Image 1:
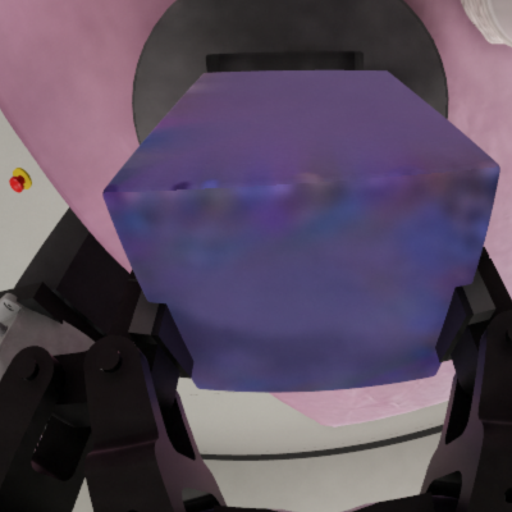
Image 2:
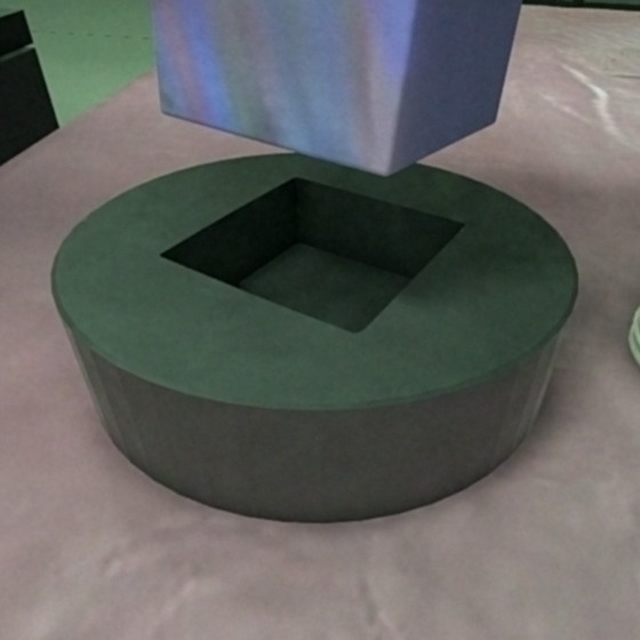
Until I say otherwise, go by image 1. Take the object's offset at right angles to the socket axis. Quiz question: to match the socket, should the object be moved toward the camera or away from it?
Away from it
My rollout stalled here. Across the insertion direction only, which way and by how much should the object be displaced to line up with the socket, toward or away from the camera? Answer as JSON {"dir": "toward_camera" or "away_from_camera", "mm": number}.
{"dir": "away_from_camera", "mm": 3.2}
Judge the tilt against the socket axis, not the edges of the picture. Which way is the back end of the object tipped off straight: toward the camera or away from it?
The back end is tipped toward the camera.
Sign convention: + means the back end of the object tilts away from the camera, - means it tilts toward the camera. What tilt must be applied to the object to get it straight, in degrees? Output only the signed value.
+5
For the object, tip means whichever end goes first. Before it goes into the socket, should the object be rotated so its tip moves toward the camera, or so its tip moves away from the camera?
It should be rotated so its tip moves toward the camera.
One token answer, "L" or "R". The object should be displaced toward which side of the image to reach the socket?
L
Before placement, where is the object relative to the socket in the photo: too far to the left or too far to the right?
It's too far to the right.
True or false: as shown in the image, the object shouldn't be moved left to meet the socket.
False
